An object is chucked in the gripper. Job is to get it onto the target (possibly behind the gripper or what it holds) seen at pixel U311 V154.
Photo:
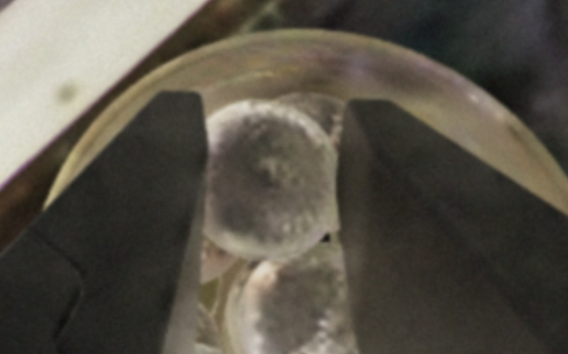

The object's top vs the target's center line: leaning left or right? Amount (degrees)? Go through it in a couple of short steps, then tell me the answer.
Leading end at (261, 180)
10 mm back along its center line: (275, 161)
If it were straight, that would be at (267, 154)
The difference has a component of 8.0 px right
At about 11.13 px/mm, that's 8.0 / 11.13 = 0.7 mm
Its top leans asin(0.7 / 10) = 4° that way, so its leading end points left
Final answer: Right, 4°
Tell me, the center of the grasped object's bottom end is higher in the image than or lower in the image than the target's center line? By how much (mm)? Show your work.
Leading end at (261, 180), target at (311, 154)
Gap along the axis ≈ 8.5 mm
Pushed straight on, it lands at (256, 198)
Its miss has a component of 43.3 px toward the bottom of the picture
Scale that way ≈ 9.39 px/mm
Offset = 43.3 / 9.39 = 4.6 mm
Final answer: Lower, 4.6 mm
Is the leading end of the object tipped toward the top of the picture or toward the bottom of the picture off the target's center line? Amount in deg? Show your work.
Leading end at (261, 180)
10 mm back along its center line: (275, 161)
If it were straight, that would be at (267, 154)
The difference has a component of 7.1 px toward the bottom of the picture
At about 10.88 px/mm, that's 7.1 / 10.88 = 0.7 mm
Its top leans asin(0.7 / 10) = 4° that way, so its leading end points toward the top of the picture
Final answer: Up, 4°
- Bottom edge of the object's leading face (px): (265, 262)
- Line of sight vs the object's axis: 12°
